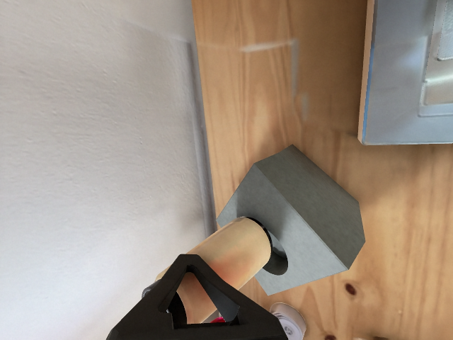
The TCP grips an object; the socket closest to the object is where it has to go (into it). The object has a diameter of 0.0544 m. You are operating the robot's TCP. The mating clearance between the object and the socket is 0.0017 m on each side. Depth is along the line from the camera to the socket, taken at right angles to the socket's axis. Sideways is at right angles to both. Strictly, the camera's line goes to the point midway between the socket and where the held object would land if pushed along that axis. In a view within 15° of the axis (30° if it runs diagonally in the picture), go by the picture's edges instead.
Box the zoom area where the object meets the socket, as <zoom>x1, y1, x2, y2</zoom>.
<zoom>140, 120, 360, 340</zoom>
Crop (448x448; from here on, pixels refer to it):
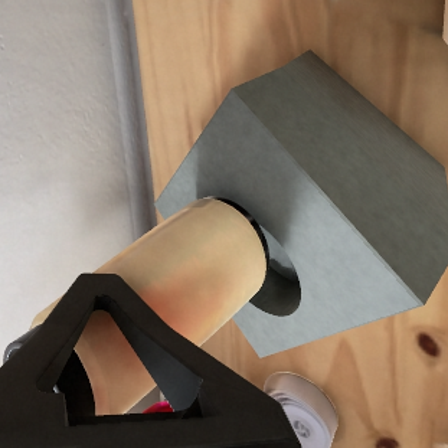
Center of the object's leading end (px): (223,244)
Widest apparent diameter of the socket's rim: 119 px
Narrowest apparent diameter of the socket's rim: 62 px
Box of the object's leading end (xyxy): [184, 196, 269, 292]
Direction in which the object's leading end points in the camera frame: [0.61, -0.14, 0.78]
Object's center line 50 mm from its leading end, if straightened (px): (150,301)
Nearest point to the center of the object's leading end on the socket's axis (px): (241,274)
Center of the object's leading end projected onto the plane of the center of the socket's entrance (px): (235,235)

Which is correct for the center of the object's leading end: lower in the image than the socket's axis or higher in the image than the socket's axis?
Higher

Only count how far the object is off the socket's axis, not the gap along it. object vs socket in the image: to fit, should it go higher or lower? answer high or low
low

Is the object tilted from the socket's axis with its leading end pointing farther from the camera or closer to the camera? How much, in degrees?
Farther, 16°
